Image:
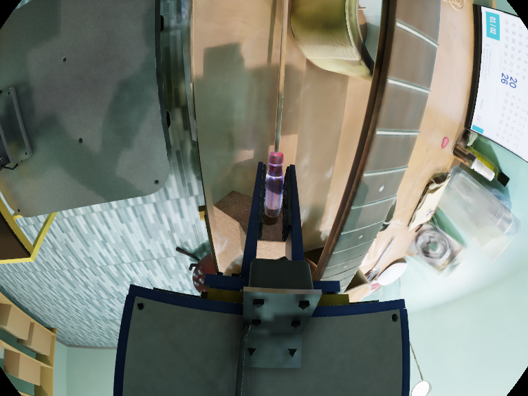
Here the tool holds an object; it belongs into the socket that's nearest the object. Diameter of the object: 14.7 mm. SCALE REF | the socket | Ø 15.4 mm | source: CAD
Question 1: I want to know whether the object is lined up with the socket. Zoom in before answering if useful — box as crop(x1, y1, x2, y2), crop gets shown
crop(220, 140, 320, 240)
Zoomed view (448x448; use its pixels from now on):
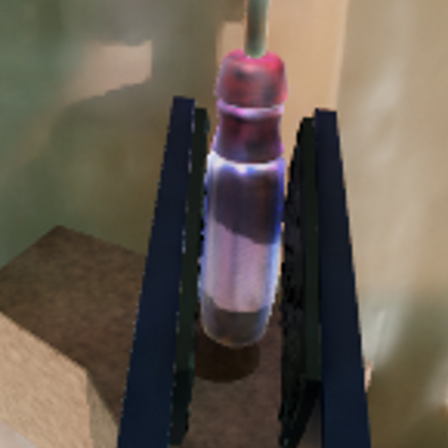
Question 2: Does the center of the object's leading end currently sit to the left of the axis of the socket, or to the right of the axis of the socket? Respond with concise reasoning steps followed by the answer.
Leading end at (233,332), socket at (221,354)
Gap along the axis ≈ 0.7 mm
Pushed straight in, it lands at (233,335)
Its miss has a component of 11.3 px to the right
Scale that way ≈ 5.11 px/mm
Offset = 11.3 / 5.11 = 2.2 mm
So: right
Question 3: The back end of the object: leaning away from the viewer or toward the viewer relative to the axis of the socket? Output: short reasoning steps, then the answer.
If it were straight, the object would be seen about 47° from end-on
It's seen about 55° from end-on
Its back end leans 55 - 47 = 8° away from the viewer, so its leading end points toward the viewer
So: away
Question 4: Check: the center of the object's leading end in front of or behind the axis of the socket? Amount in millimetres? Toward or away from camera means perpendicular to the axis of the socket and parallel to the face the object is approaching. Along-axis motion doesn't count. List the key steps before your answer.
Leading end at (233,332), socket at (221,354)
Gap along the axis ≈ 0.7 mm
Pushed straight in, it lands at (233,335)
Its miss has a component of 19.5 px away from the viewer
Scale that way ≈ 3.5 px/mm
Offset = 19.5 / 3.5 = 5.6 mm
So: behind, 5.6 mm
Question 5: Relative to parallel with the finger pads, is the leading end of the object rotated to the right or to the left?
right
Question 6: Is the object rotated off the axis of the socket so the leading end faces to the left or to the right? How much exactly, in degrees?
left, 1°
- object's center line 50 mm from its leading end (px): (251,93)
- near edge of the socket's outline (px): (219,382)
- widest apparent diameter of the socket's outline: 80 px
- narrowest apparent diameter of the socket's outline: 55 px
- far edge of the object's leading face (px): (234,315)
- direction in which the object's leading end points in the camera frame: [-0.04, 0.86, 0.51]
